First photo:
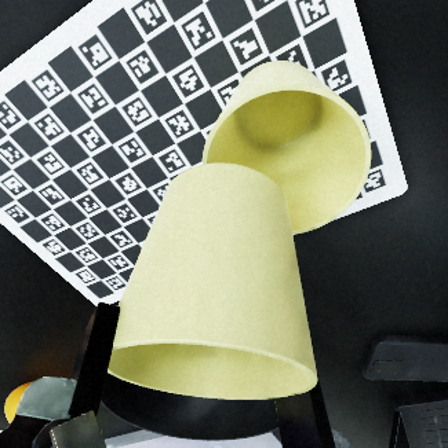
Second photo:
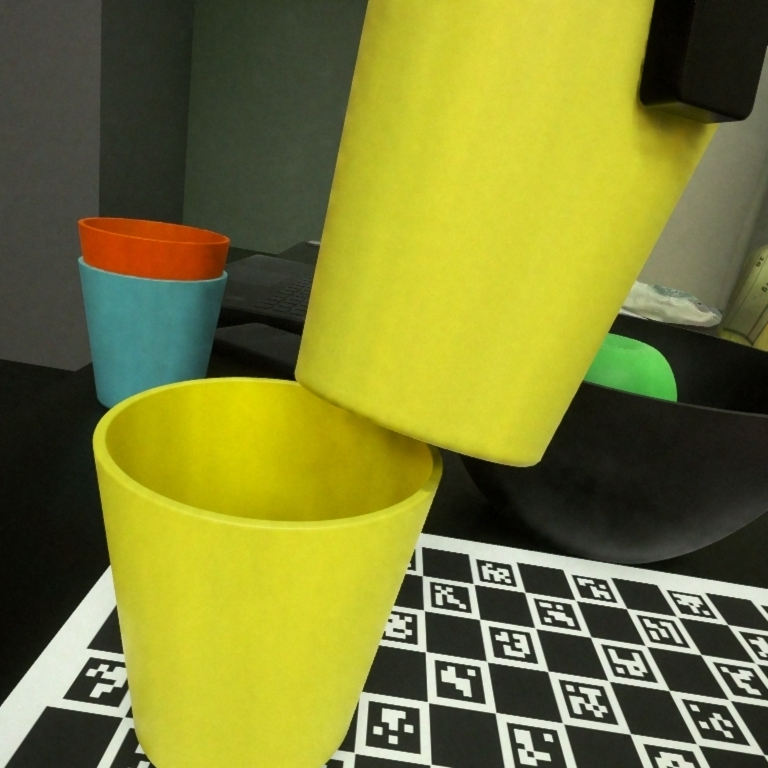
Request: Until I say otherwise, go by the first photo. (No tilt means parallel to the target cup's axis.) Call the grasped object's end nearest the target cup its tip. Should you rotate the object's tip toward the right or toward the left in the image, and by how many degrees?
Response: Toward the left, 3°

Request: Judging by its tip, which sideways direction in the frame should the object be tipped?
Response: Left

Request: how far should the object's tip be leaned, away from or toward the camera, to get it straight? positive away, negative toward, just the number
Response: +17°

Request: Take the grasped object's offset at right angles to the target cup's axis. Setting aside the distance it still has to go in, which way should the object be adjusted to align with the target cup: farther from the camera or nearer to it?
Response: Nearer

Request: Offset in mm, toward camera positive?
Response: -12.9 mm

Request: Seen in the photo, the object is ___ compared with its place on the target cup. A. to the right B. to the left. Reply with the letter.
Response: B
